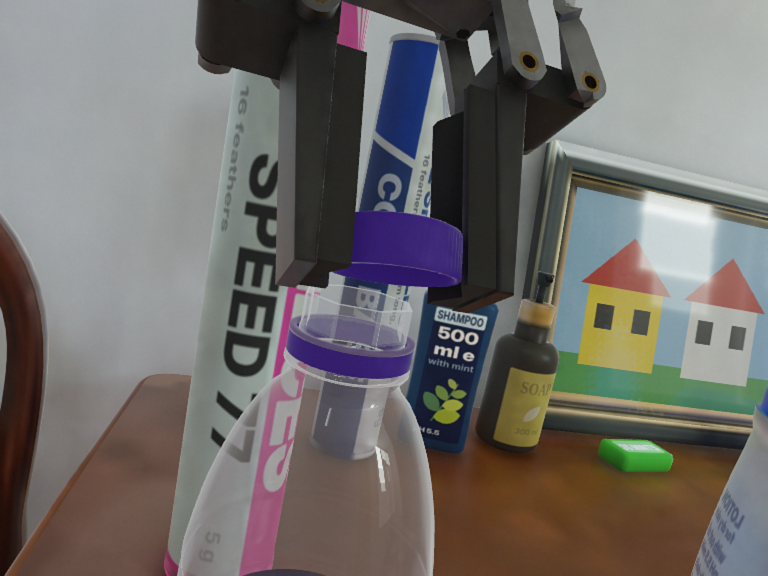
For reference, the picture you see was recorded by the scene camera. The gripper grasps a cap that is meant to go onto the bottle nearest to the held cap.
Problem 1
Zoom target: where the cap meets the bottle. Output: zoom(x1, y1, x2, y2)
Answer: zoom(230, 180, 480, 430)
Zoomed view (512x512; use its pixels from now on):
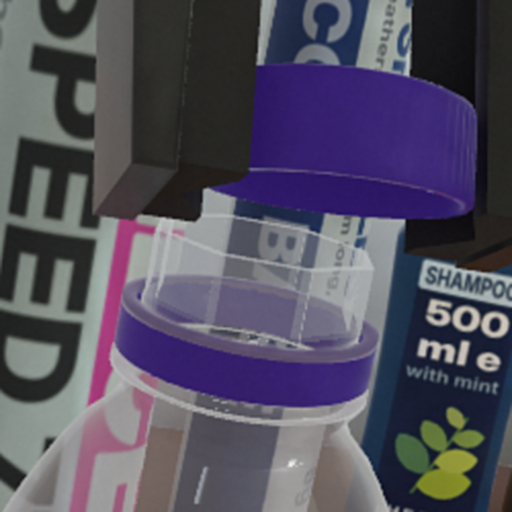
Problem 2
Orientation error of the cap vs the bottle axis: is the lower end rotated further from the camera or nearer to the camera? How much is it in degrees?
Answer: nearer, 17°
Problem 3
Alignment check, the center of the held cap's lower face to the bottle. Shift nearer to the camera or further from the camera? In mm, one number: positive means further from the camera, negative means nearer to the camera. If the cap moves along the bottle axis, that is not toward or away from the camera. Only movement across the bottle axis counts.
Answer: 0.6
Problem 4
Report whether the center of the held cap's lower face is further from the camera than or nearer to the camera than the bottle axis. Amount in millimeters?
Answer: nearer, 0.6 mm
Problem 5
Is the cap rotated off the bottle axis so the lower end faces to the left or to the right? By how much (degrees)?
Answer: right, 5°
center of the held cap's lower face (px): (333, 196)
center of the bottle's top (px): (265, 240)
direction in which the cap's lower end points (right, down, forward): [-0.11, 0.99, -0.13]
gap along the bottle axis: 6.9 mm
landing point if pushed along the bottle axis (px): (322, 252)
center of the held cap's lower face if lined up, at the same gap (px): (276, 184)
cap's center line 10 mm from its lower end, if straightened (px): (350, 112)
